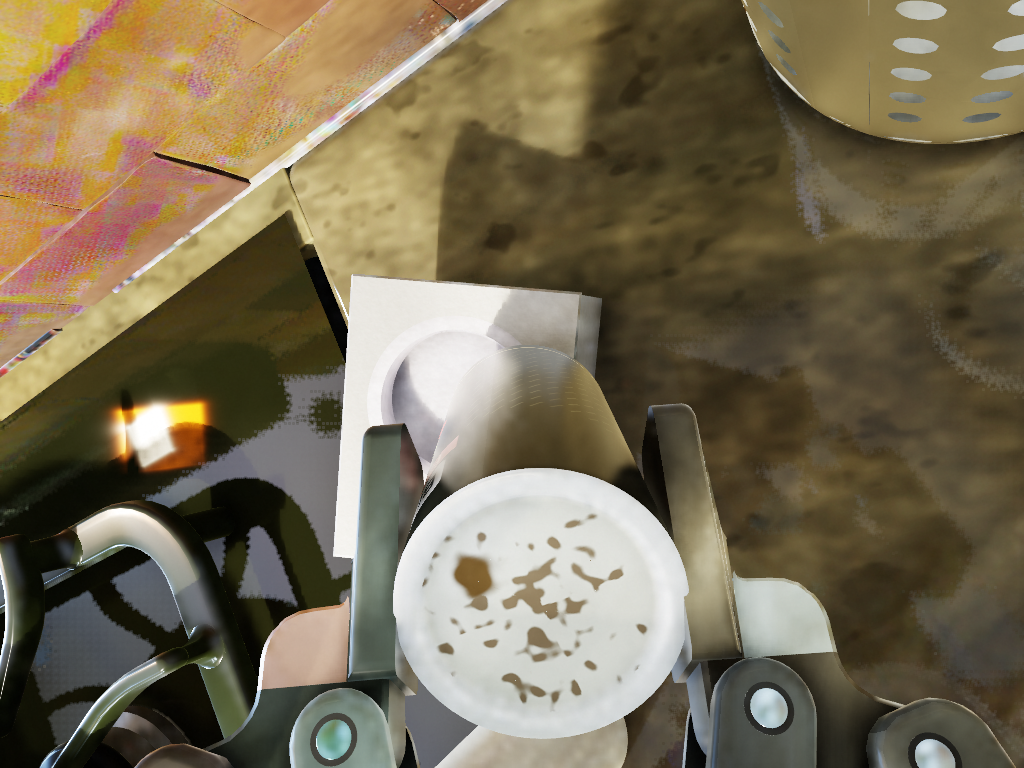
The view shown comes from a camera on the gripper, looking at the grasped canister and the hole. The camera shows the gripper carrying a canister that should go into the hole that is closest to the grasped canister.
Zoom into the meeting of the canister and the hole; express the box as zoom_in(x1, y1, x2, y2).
zoom_in(260, 150, 750, 640)
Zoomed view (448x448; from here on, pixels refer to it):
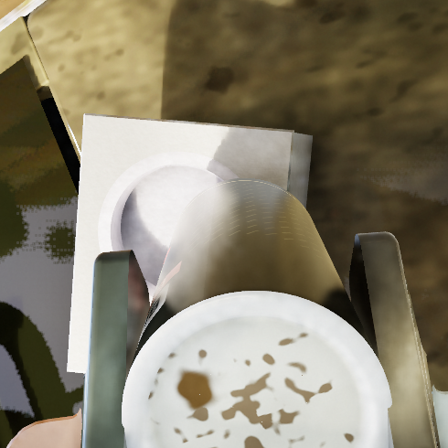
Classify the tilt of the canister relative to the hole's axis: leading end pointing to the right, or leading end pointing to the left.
Left
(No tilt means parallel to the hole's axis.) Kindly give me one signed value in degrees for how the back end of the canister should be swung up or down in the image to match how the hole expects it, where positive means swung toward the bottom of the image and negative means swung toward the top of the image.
-8°
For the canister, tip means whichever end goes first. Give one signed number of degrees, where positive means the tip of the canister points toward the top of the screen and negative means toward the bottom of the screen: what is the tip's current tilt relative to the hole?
8
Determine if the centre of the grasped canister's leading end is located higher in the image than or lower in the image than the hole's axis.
Lower
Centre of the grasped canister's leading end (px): (245,248)
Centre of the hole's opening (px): (179,234)
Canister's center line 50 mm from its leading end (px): (247,316)
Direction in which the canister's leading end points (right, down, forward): [0.01, -0.23, 0.97]
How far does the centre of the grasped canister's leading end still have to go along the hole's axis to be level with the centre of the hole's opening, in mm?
Unclear when looking along the axis: roughly 0 to 17 mm. A look from the side would settle it.
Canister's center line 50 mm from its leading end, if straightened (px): (229,281)
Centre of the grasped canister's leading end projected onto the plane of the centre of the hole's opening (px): (247,244)
